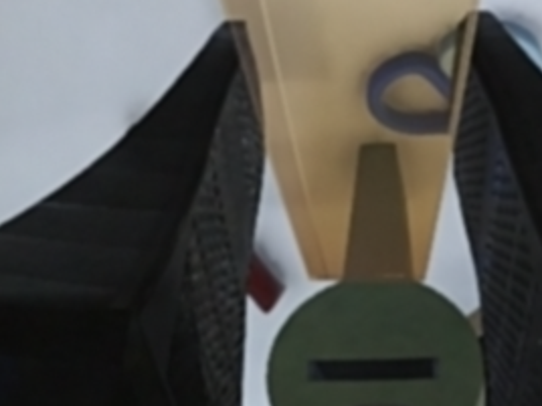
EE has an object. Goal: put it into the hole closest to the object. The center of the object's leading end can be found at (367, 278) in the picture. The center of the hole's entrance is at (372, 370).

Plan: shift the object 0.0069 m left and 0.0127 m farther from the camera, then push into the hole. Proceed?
No. That move goes the wrong way. Tilt the object's rear end 3 degrees left and 12 degrees farther from the camera, pivoting on its leading end. Move the object 0.0069 m left and 0.0127 m closer to the camera. Then guide it straight in.
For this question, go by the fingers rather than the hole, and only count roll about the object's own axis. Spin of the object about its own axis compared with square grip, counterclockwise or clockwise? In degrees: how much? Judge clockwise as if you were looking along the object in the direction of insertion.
2 degrees clockwise
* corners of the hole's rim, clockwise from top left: (313, 360), (433, 358), (433, 378), (312, 380)
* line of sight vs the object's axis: 14 degrees
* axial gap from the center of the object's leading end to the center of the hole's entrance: 0.0304 m
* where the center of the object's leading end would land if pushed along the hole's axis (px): (381, 322)
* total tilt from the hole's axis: 12 degrees
